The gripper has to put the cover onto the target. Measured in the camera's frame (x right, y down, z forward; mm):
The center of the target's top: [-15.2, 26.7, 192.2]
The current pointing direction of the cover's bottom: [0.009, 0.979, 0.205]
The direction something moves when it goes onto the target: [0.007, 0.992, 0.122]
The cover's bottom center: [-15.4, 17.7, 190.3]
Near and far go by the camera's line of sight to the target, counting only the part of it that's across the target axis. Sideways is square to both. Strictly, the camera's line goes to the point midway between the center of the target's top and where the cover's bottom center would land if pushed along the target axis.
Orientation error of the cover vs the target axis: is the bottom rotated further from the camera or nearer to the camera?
Further

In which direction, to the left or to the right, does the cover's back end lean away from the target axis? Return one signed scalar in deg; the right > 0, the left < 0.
-0.5

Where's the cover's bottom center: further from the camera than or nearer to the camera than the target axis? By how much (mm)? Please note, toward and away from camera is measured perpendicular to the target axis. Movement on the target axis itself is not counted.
0.8 mm nearer
